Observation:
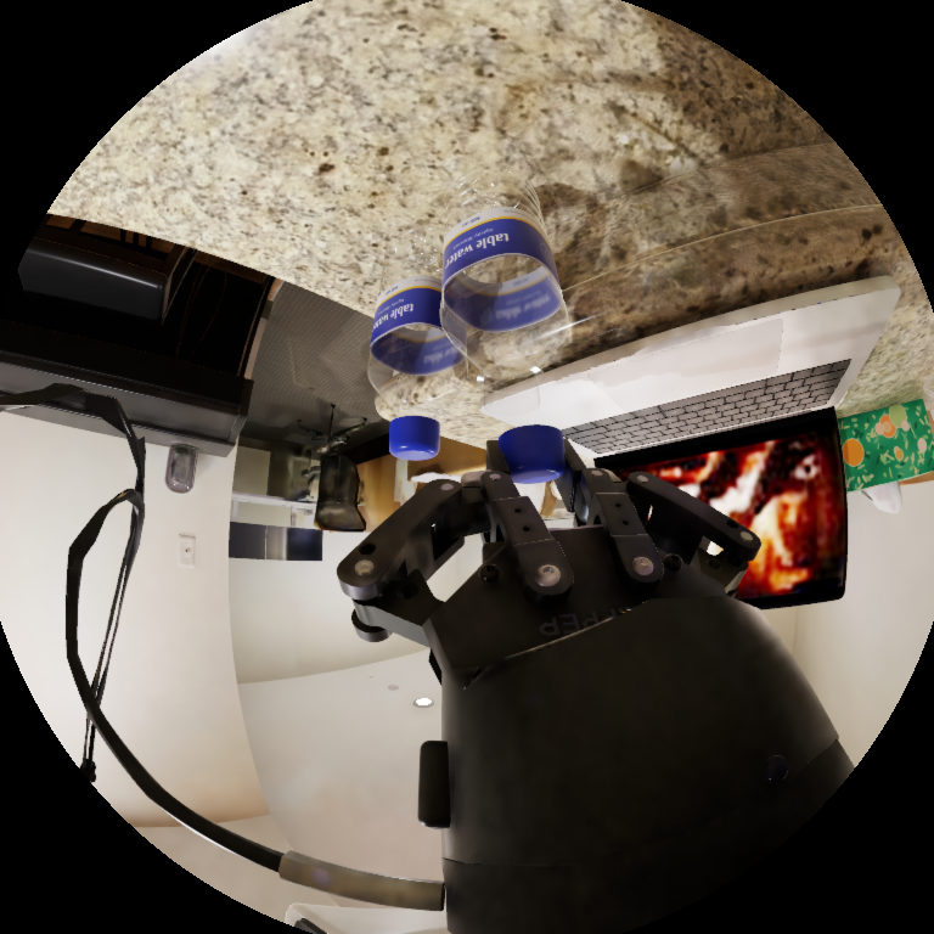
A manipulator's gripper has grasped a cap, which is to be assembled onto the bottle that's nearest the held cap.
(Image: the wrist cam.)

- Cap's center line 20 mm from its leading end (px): (534, 477)
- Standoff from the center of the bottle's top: 11 mm

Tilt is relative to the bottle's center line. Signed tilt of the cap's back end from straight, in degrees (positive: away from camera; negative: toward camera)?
-4°

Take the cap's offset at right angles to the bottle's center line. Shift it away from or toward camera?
Toward
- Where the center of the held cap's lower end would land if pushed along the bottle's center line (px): (529, 415)
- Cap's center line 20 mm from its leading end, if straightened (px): (533, 478)
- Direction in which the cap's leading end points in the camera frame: [-0.02, -0.95, 0.30]
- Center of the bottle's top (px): (512, 406)
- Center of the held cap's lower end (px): (530, 437)

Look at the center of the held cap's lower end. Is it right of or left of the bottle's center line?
Right

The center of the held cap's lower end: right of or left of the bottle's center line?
Right
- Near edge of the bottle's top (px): (510, 394)

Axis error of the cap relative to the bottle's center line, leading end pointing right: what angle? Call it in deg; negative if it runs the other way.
-1
